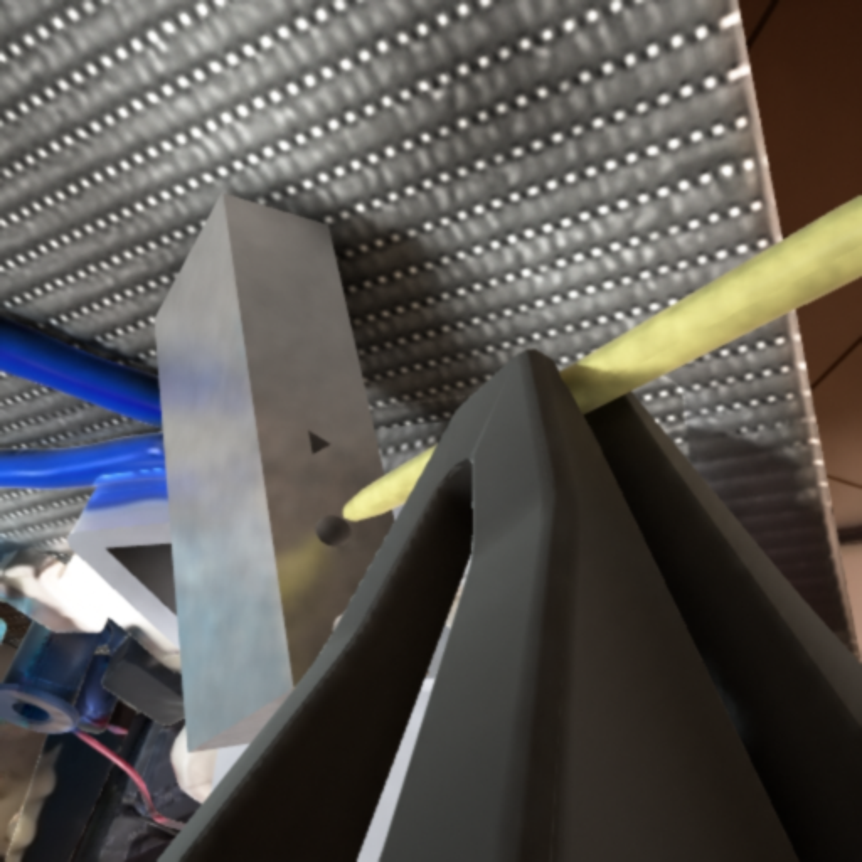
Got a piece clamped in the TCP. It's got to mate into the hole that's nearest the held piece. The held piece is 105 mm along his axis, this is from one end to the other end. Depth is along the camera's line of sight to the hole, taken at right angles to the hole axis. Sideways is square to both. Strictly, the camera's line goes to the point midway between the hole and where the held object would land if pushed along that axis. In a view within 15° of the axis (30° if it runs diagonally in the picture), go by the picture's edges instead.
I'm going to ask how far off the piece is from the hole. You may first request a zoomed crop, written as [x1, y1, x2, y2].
[250, 370, 460, 580]
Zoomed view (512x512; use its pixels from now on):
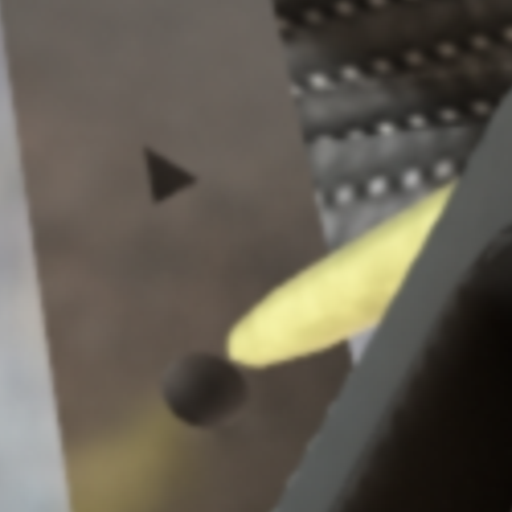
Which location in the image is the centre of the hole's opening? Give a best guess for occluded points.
(205, 390)
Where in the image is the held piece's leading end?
(237, 352)
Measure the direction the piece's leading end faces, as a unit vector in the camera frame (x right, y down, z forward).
[-0.50, 0.31, 0.81]
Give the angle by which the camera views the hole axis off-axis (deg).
38°
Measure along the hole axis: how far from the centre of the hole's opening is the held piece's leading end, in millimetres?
5 mm
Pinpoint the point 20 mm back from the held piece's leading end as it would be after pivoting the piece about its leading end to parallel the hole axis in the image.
(394, 216)
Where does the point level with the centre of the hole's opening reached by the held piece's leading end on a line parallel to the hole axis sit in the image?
(204, 381)
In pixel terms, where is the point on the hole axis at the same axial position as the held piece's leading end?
(238, 361)
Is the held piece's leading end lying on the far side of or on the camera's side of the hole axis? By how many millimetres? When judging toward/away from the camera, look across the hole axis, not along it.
0 mm
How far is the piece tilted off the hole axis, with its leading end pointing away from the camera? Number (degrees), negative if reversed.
12
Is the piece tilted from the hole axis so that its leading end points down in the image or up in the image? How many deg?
up, 6°
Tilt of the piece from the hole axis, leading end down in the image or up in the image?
up
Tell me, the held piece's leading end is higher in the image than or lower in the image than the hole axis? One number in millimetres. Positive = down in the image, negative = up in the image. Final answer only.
-1
